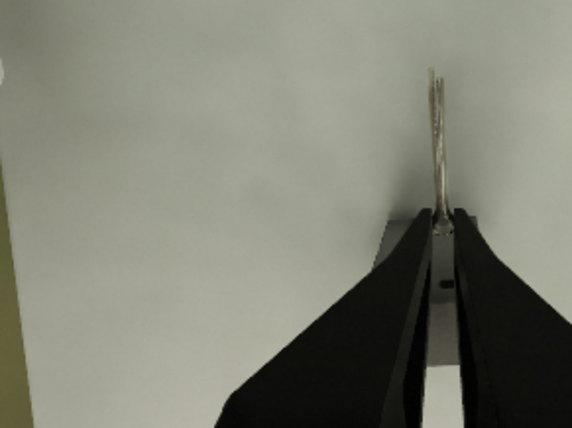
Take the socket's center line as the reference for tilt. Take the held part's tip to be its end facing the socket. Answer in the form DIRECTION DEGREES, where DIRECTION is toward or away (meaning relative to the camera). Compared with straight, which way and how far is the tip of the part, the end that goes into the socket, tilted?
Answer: away 14.3
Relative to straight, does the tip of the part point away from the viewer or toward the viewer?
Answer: away
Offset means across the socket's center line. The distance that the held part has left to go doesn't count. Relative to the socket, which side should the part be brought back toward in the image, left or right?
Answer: Right
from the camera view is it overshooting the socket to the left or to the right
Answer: to the left
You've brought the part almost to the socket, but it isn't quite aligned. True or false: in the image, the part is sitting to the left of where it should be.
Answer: True
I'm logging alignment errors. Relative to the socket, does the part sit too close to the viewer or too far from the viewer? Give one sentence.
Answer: It sits too close to the viewer.
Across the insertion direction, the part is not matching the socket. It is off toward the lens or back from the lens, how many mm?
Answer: Toward the lens, 1.7 mm.
